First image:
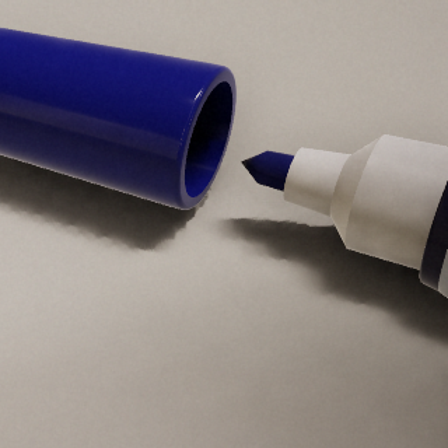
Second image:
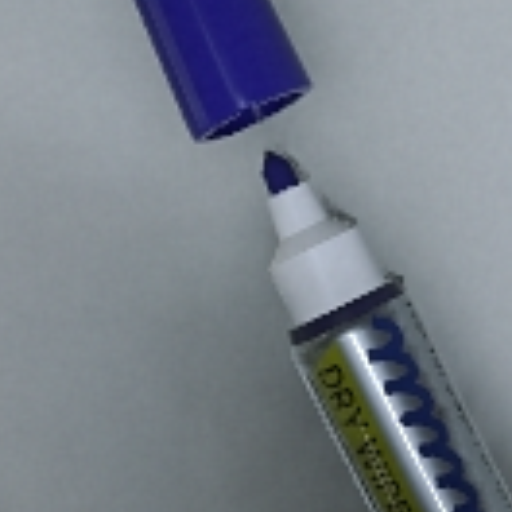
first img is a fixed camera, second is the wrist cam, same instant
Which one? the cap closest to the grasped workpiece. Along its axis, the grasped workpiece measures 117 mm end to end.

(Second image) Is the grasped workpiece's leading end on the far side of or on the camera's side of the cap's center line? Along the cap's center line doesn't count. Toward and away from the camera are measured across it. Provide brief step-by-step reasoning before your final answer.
The second image: leading end at (266, 148), cap at (254, 115)
The first image: leading end at (240, 161), cap at (209, 140)
Let g be the gap along the axis, d the offset away from the second image's camera, and s the offset to the right in the second image
s ≈ -0.5 mm
In the second image it looks 5.0 mm out along the axis: 0.99 g + 0.13 d = 5.0
In the first image it looks 1.7 mm across the axis (down is positive): 0.94 d - 0.35 s = 1.7
Solving: g = 4.8 mm, d = 1.6 mm
Answer: Far side
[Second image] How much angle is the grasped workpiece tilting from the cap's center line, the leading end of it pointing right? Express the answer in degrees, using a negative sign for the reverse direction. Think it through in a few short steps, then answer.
Leading end at (266, 148)
50 mm back along its center line: (417, 457)
If it were straight, that would be at (418, 456)
The difference has a component of 1.1 px left
At about 6.82 px/mm, that's 1.1 / 6.82 = 0.2 mm
Its rear end leans asin(0.2 / 50) = 0° that way
Answer: 0
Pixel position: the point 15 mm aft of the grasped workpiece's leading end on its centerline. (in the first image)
(358, 190)
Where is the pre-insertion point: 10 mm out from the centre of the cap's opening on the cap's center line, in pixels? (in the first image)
(284, 158)
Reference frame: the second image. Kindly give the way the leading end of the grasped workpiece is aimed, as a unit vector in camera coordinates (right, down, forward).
[-0.43, -0.90, -0.03]
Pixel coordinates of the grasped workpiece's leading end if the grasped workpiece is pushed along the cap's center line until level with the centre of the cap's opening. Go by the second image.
(252, 118)
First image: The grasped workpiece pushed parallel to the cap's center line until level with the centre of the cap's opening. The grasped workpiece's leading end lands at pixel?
(205, 153)
